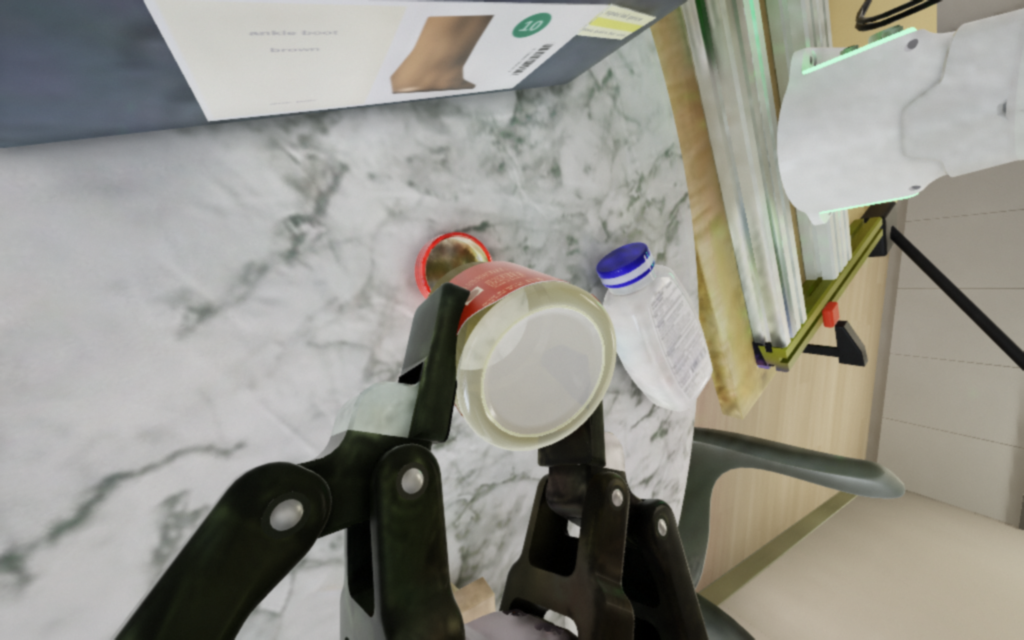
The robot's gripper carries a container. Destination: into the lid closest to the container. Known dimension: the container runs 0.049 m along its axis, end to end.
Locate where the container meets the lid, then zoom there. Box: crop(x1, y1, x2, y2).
crop(240, 70, 610, 440)
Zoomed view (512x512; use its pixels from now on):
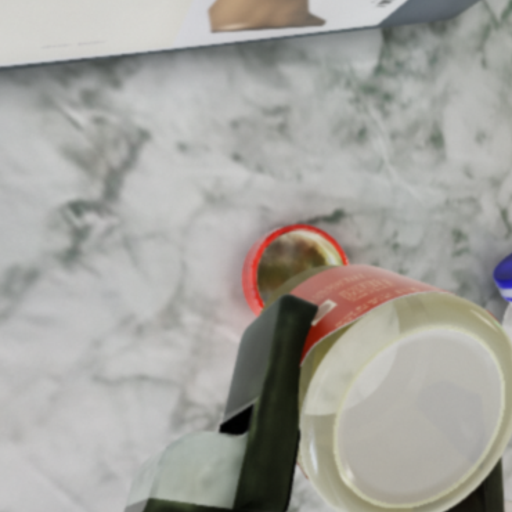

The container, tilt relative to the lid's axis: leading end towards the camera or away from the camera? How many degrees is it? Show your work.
Leading end at (330, 343)
30 mm back along its center line: (380, 385)
If it were straight, that would be at (396, 353)
The difference has a component of 13.1 px towards the camera
At about 4.05 px/mm, that's 13.1 / 4.05 = 3.2 mm
Its back end leans asin(3.2 / 30) = 6° that way, so its leading end points away from the camera
Answer: Away, 6 degrees

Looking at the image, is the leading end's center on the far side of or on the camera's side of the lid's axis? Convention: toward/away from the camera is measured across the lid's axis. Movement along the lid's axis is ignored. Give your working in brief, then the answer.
Leading end at (330, 343), lid at (305, 279)
Gap along the axis ≈ 70.5 mm
Pushed straight in, it lands at (245, 329)
Its miss has a component of 59.7 px towards the camera
Scale that way ≈ 2.44 px/mm
Offset = 59.7 / 2.44 = 24.5 mm
Answer: Camera's side

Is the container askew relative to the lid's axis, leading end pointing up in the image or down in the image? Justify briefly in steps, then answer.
Leading end at (330, 343)
30 mm back along its center line: (380, 385)
If it were straight, that would be at (396, 353)
The difference has a component of 30.8 px down in the image
At about 4.83 px/mm, that's 30.8 / 4.83 = 6.4 mm
Its back end leans asin(6.4 / 30) = 12° that way, so its leading end points up in the image
Answer: Up

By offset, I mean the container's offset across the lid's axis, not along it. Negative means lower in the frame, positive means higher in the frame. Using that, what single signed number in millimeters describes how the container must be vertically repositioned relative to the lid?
+19.7 mm

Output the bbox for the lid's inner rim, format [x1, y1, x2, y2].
[256, 228, 349, 329]

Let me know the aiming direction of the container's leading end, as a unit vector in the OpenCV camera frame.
[-0.43, -0.29, 0.86]

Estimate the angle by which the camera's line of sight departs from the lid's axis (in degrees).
24 degrees
